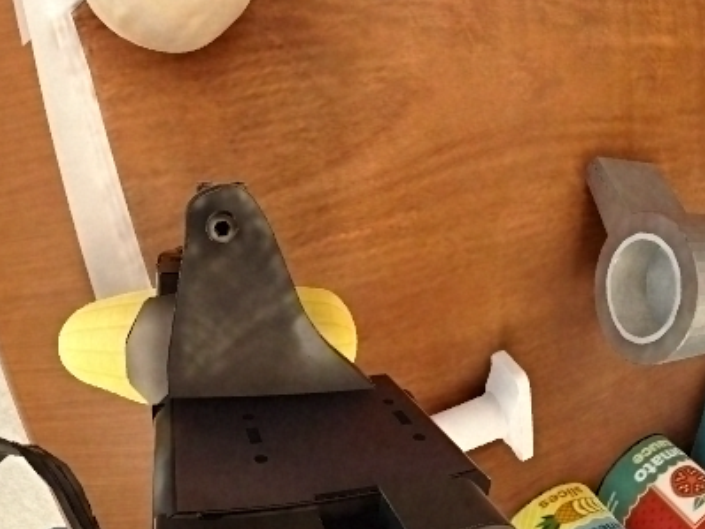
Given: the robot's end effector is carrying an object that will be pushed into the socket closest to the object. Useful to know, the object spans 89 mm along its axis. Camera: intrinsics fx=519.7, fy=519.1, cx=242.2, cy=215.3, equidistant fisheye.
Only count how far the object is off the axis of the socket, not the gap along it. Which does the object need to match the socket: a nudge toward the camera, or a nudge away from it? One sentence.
It needs a nudge toward the camera.
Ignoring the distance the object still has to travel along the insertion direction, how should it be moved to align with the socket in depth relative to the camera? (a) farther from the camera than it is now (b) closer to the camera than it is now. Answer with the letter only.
b
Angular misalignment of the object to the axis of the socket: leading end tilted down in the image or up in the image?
up
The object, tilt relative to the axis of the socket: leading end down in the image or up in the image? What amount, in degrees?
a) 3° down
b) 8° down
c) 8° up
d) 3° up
d
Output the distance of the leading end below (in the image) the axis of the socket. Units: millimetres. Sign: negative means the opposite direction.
10.7
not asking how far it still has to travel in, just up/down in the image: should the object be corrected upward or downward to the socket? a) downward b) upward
b
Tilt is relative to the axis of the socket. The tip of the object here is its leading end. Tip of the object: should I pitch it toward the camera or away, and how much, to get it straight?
Away, 11°
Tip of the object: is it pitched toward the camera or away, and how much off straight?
Toward, 11°
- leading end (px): [356, 338]
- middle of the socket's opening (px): [641, 288]
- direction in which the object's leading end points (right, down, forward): [0.99, -0.06, -0.11]
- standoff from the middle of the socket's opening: 106.3 mm
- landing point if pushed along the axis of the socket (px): [628, 319]
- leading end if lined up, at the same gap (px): [364, 299]
